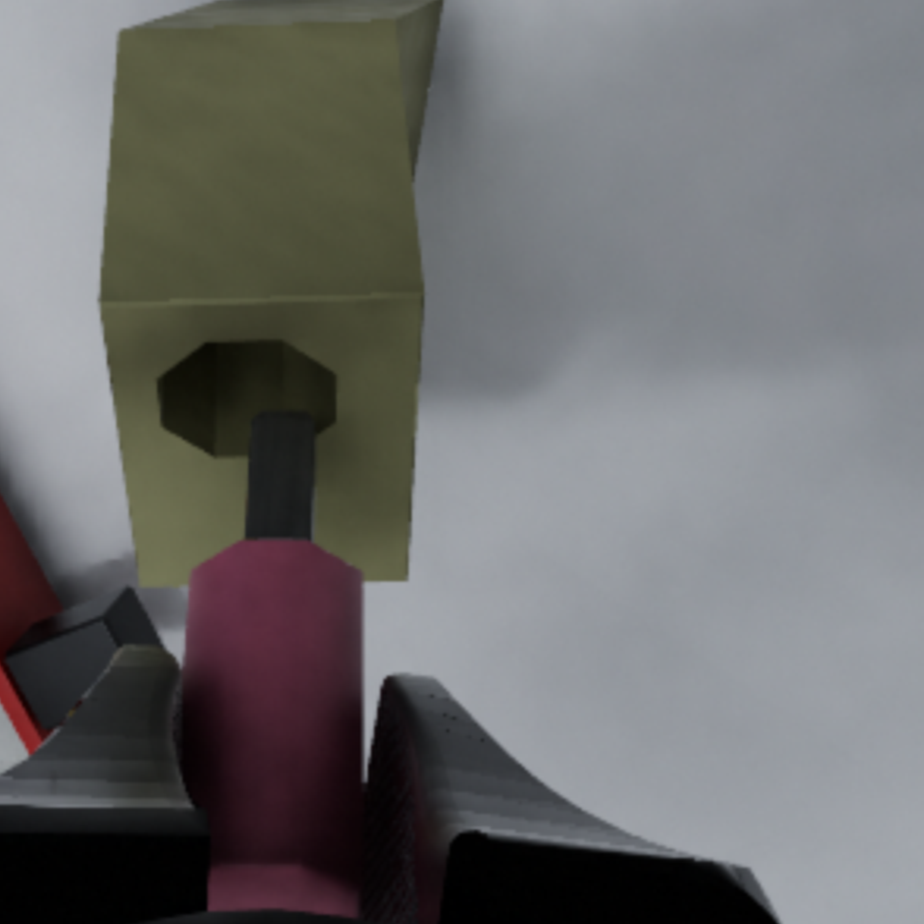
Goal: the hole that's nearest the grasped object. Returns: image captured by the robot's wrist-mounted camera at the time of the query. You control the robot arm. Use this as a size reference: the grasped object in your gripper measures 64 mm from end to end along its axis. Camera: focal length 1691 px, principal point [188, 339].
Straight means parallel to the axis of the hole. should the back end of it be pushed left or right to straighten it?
right

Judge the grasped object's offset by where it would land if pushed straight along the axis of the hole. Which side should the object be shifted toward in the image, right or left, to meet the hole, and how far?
Left, 4.7 mm

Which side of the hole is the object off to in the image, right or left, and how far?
Right, 4.7 mm

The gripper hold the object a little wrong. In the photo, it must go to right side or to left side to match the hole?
Left side

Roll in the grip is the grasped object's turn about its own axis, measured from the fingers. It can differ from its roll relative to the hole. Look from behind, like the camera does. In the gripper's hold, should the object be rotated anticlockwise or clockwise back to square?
It should be rotated clockwise by 7 degrees.

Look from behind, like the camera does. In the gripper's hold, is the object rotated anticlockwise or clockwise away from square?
It's rotated anticlockwise by 7 degrees.

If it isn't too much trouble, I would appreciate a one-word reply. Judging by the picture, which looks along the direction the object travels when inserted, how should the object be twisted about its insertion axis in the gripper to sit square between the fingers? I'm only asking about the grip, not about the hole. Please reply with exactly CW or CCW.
CW

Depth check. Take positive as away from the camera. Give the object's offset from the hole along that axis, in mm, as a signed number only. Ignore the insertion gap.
+4.3
